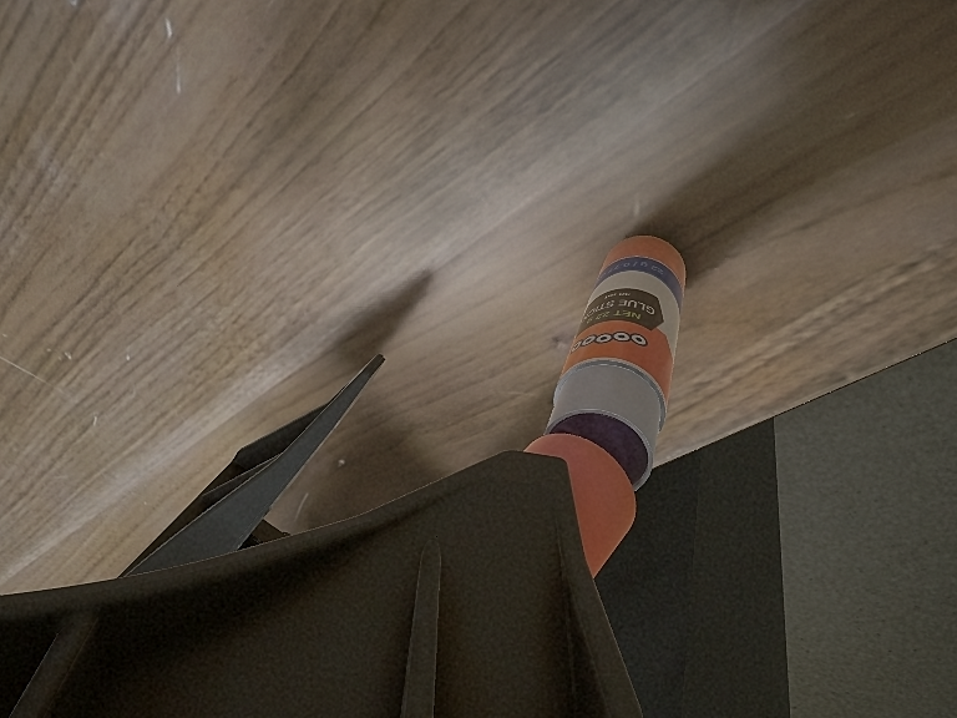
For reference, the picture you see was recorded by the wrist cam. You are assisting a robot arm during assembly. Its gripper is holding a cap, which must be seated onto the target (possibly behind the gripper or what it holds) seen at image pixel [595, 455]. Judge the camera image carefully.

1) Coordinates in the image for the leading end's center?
(576, 489)
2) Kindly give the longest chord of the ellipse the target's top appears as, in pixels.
114
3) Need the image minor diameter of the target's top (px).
87
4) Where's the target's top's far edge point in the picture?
(584, 496)
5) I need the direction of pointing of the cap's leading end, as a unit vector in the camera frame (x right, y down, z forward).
[0.54, -0.39, 0.74]
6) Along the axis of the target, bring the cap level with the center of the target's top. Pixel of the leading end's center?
(583, 462)
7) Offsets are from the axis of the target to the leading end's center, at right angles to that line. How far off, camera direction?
2.9 mm too far from the camera.
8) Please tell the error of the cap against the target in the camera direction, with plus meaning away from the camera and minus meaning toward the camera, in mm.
+2.9 mm
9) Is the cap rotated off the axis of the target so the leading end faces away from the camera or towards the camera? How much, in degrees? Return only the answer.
1.3° away
